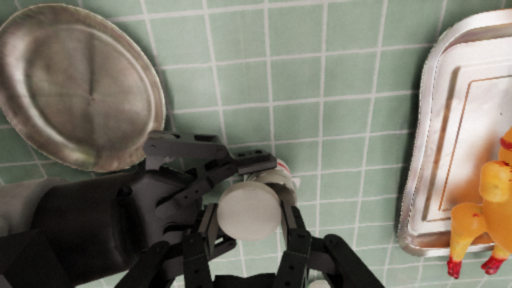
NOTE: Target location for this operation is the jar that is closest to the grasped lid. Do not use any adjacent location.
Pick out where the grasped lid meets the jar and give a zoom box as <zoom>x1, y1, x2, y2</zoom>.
<zoom>150, 98, 340, 288</zoom>
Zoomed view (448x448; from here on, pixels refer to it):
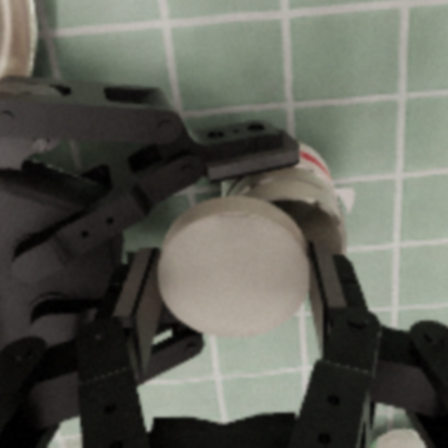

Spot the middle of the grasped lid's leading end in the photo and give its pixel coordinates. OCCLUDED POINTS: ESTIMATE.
(234, 258)

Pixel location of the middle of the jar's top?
(285, 248)

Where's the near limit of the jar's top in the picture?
(282, 194)

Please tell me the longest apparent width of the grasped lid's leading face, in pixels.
146

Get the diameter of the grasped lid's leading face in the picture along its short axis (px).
120

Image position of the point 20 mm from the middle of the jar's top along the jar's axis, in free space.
(290, 287)

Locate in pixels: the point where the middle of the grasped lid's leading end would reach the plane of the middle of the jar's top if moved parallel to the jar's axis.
(234, 255)

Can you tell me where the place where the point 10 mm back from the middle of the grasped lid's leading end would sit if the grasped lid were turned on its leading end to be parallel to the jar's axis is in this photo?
(234, 277)

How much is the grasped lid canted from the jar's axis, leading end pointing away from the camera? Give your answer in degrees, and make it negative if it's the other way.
1

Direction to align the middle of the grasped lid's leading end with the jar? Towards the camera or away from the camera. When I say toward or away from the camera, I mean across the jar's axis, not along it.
Towards

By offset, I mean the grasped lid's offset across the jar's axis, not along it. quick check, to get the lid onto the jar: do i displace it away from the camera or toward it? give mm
toward the camera, 1.7 mm

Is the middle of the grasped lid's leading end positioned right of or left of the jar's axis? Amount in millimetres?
18.6 mm left

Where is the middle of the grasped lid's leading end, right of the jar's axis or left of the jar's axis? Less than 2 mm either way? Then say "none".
Left

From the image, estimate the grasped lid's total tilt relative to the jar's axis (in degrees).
2
